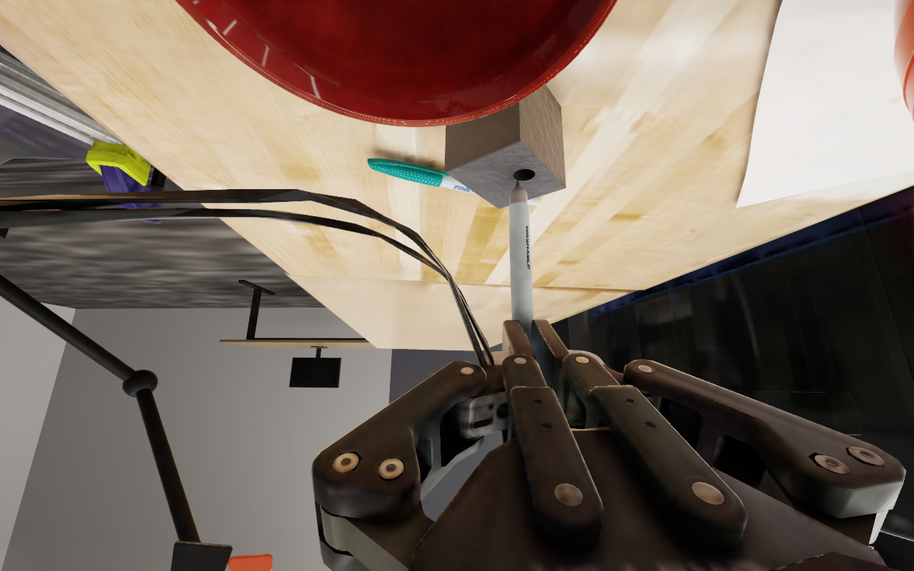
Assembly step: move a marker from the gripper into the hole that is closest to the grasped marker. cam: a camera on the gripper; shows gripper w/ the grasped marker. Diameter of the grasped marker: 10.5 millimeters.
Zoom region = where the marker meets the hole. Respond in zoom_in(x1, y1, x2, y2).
zoom_in(460, 130, 580, 250)
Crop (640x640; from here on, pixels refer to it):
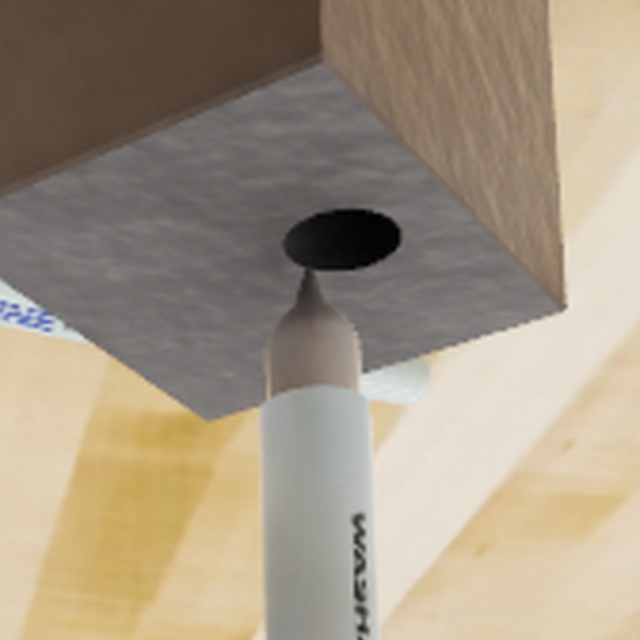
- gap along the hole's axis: 2 mm
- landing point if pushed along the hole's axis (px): (309,255)
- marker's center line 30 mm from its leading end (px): (319,563)
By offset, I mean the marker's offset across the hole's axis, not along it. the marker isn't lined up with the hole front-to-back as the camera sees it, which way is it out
back, away from the camera
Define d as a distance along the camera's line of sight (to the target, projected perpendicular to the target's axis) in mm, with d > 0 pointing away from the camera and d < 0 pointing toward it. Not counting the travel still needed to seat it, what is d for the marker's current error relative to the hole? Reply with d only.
2
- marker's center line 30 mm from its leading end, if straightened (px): (317,561)
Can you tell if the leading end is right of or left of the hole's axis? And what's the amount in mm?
left, 3 mm
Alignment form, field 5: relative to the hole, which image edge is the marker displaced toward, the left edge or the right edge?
Left edge
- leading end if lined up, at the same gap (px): (342,255)
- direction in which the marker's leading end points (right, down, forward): [0.01, -0.97, 0.23]
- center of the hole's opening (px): (342,241)
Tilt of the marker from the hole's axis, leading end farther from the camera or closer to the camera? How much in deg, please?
closer, 0.7°
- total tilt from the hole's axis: 0.8°
